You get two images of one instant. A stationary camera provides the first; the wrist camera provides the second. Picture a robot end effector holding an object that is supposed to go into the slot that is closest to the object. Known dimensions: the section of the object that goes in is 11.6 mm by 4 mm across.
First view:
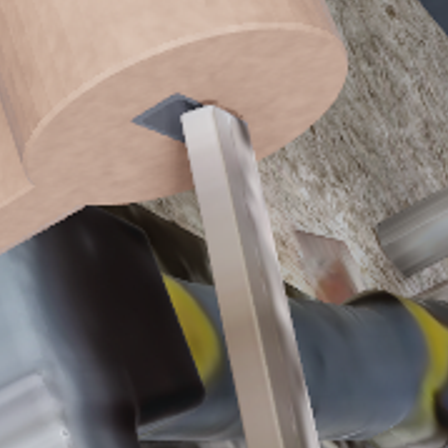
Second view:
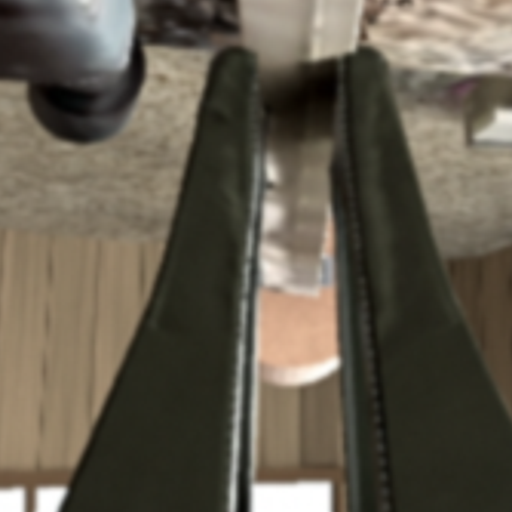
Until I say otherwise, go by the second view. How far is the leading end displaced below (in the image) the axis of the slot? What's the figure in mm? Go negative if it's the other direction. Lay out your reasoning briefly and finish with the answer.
Leading end at (291, 284), slot at (293, 270)
Gap along the axis ≈ 0.5 mm
Pushed straight in, it lands at (291, 285)
Its miss has a component of 14.2 px down in the image
Scale that way ≈ 5.03 px/mm
Offset = 14.2 / 5.03 = 2.8 mm
Answer: +2.8
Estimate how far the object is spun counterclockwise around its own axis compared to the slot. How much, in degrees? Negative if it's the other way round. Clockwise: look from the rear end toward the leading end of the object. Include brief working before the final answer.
Across its leading end, its midline runs from (264, 281) to (318, 287)
Matched to the slot, that would run from (264, 284) to (318, 284)
So it's rolled about 7° clockwise
Answer: -7
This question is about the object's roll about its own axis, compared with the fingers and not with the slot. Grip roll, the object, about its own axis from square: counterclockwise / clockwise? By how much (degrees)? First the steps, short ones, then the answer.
Across its leading end, its midline runs from (264, 281) to (318, 287)
Square in the fingers, that would run from (264, 284) to (318, 284)
So it's rolled about 7° clockwise
Answer: 7 deg clockwise
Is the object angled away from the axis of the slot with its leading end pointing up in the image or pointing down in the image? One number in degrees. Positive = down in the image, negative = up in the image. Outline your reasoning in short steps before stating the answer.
Leading end at (291, 284)
50 mm back along its center line: (294, 176)
If it were straight, that would be at (299, 230)
The difference has a component of 54.9 px up in the image
At about 6.58 px/mm, that's 54.9 / 6.58 = 8.3 mm
Its rear end leans asin(8.3 / 50) = 10° that way, so its leading end points down in the image
Answer: +10
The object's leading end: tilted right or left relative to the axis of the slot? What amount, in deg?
1 deg right
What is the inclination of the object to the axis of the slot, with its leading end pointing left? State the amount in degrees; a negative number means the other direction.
-1
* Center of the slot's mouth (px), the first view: (189, 122)
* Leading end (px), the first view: (213, 114)
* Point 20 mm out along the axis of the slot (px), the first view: (250, 283)
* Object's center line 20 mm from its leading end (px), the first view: (250, 288)
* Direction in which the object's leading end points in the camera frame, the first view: [-0.20, -0.92, 0.33]
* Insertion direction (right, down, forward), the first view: [-0.34, -0.85, 0.40]
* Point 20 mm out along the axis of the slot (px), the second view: (296, 251)
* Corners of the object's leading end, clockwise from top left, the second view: (266, 272), (319, 278), (317, 297), (263, 291)
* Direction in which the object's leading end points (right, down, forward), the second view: [-0.01, 0.40, 0.92]
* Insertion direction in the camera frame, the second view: [-0.02, 0.24, 0.97]
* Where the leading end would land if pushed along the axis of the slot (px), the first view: (212, 110)
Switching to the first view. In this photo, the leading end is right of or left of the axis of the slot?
Right
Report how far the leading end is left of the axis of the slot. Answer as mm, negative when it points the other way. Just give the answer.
-2.7
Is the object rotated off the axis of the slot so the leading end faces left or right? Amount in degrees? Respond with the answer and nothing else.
8 deg right
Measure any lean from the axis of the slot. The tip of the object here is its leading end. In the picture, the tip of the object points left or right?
right
